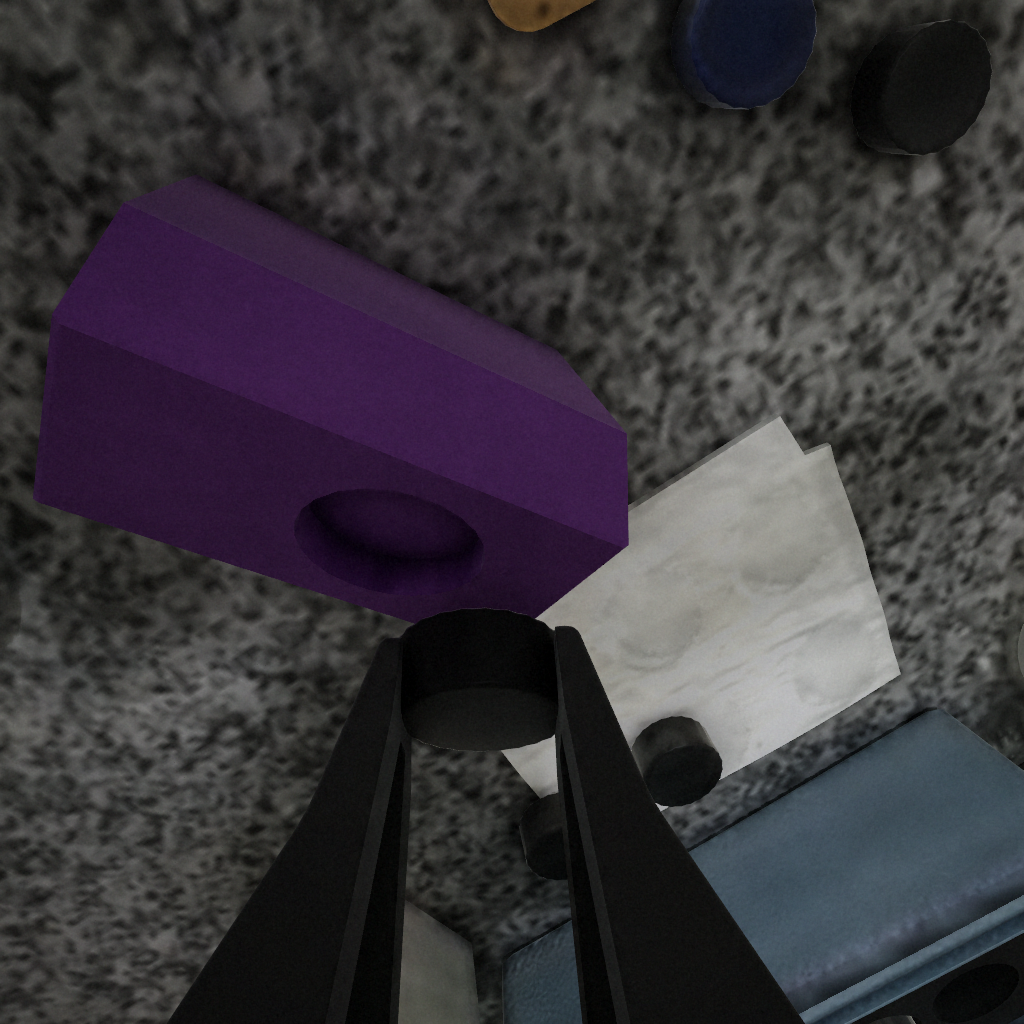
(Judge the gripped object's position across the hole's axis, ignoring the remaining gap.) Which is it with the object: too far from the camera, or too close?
Too far from the camera, 6.0 mm.

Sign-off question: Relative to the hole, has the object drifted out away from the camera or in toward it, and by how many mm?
Out away from the camera, 6.0 mm

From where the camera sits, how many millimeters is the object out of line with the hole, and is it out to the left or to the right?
16.9 mm, to the right

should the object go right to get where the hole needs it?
no

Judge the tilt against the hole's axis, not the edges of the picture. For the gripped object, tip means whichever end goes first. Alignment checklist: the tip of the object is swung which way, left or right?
left

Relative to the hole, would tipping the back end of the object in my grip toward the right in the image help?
No
